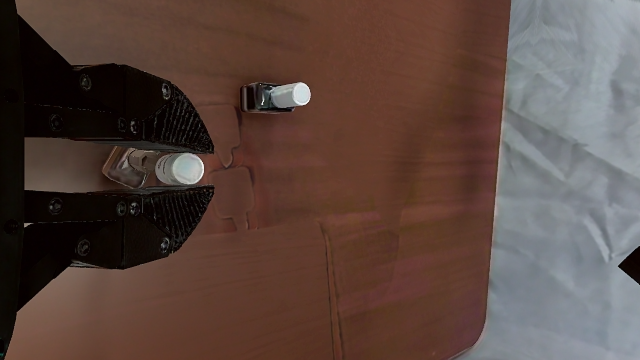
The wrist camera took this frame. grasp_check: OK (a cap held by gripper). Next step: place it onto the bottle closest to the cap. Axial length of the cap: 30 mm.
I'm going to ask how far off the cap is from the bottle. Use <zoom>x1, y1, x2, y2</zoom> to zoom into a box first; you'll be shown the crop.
<zoom>90, 130, 190, 230</zoom>
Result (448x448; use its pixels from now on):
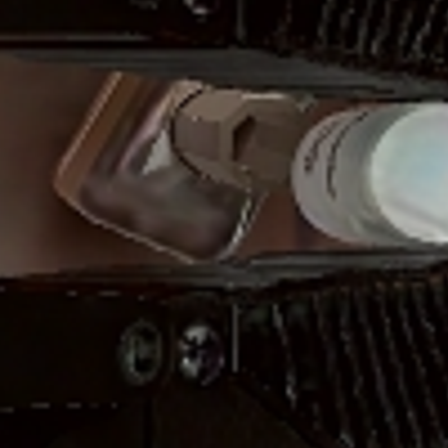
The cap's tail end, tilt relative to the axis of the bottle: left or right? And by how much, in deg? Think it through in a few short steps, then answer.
Leading end at (363,176)
30 mm back along its center line: (440,175)
If it were straight, that would be at (443,198)
The difference has a component of 1.1 px left
At about 9.49 px/mm, that's 1.1 / 9.49 = 0.1 mm
Its tail end leans asin(0.1 / 30) = 0° that way
So: 0°
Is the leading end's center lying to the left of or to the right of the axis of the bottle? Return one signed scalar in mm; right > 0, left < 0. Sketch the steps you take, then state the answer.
Leading end at (363,176), bottle at (269,144)
Gap along the axis ≈ 12.8 mm
Pushed straight on, it lands at (334,168)
Its miss has a component of 63.5 px right
Scale that way ≈ 8.45 px/mm
Offset = 63.5 / 8.45 = 7.5 mm
So: +7.5
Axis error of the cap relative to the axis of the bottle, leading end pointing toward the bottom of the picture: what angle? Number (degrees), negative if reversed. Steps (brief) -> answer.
Leading end at (363,176)
30 mm back along its center line: (440,175)
If it were straight, that would be at (443,198)
The difference has a component of 23.5 px toward the top of the picture
At about 9.33 px/mm, that's 23.5 / 9.33 = 2.5 mm
Its tail end leans asin(2.5 / 30) = 5° that way, so its leading end points toward the bottom of the picture
So: +5
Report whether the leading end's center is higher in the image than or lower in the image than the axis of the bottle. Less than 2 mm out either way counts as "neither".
Lower
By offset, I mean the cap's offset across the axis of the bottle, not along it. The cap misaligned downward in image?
Yes
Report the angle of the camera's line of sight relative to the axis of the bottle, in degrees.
13°
